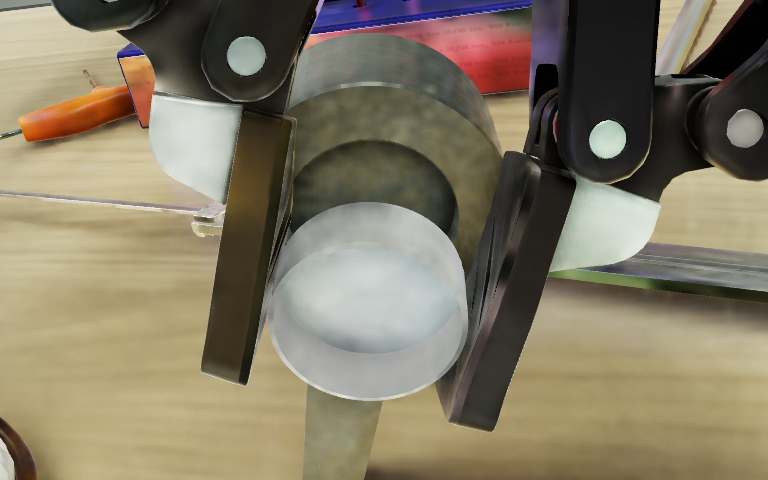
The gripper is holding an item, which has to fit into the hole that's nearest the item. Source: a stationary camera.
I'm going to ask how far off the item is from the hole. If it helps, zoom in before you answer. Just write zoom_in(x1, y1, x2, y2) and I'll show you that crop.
zoom_in(190, 30, 580, 420)
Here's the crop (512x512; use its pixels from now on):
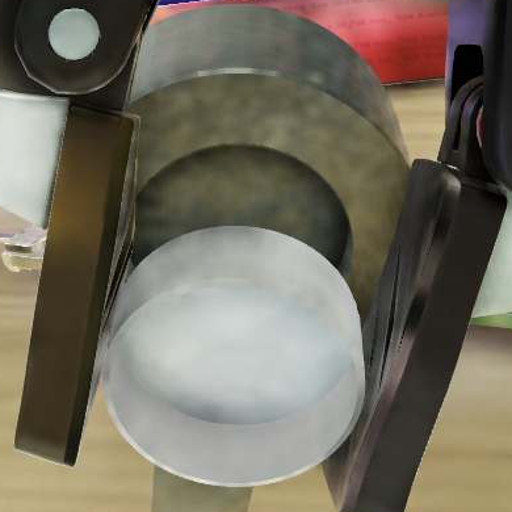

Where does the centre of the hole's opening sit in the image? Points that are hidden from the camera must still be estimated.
(237,252)

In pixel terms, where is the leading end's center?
(237,325)

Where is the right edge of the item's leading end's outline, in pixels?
(360,326)

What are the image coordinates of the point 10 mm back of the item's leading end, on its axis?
(234,380)

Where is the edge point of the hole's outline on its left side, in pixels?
(120,253)

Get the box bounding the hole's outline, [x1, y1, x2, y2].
[121, 143, 353, 352]

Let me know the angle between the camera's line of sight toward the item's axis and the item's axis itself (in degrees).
35°

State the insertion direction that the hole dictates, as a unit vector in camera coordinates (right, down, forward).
[-0.02, -0.45, 0.89]

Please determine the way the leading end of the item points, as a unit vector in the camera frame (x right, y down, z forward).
[0.02, -0.55, 0.83]

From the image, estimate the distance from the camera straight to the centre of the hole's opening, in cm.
17.9 cm

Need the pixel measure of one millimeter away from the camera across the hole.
7.3

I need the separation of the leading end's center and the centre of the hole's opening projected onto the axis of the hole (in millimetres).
18.6 mm

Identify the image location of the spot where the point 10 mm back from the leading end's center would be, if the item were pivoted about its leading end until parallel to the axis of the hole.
(237,371)

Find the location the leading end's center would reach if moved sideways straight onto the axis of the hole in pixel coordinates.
(238,323)

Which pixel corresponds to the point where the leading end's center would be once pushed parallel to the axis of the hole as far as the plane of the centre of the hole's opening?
(236,253)

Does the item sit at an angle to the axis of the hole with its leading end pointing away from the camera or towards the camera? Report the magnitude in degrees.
Towards, 7°

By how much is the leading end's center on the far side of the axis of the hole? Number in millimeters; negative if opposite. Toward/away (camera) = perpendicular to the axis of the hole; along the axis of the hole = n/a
0.2

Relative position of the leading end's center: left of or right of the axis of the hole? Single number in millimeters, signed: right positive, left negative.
-0.1
